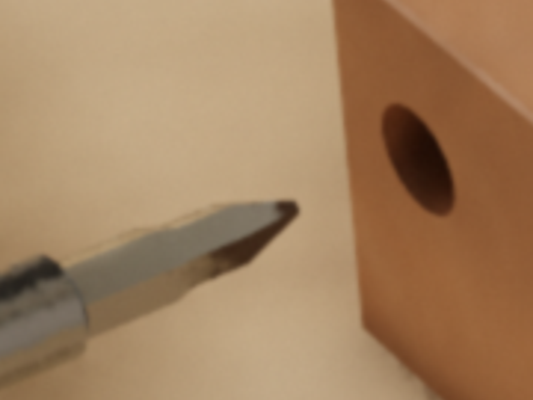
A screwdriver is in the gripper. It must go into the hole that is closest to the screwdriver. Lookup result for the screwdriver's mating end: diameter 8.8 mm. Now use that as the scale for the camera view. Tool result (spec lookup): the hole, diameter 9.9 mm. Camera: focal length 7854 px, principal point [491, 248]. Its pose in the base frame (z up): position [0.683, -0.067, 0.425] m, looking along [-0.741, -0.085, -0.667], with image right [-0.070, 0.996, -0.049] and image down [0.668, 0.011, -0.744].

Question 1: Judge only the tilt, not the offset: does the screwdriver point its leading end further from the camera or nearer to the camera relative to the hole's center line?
Further
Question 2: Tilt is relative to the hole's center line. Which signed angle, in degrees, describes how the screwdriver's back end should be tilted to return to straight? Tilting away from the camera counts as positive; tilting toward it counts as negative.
+4°
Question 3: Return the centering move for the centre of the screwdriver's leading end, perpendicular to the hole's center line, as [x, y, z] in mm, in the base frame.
[-1.9, -1.6, -4.2]
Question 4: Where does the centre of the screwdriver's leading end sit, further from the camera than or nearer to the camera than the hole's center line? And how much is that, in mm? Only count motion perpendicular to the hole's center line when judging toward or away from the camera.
5 mm nearer
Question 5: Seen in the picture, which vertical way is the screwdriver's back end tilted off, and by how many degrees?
Up, 4°
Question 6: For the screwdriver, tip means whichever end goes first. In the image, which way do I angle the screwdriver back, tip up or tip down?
Tip up
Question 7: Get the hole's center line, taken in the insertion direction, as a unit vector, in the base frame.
[-0.65, 0.76, 0.00]
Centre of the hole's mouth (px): [418, 160]
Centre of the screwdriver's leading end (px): [294, 207]
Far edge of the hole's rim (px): [395, 171]
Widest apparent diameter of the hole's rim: 125 px
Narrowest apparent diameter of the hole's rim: 51 px
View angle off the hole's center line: 66°
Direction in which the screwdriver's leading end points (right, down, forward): [0.81, -0.35, 0.47]
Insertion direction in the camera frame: [0.81, -0.42, 0.41]
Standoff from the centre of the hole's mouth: 13 mm
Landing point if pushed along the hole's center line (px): [433, 135]
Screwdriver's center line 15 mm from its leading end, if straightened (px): [136, 289]
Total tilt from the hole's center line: 5°
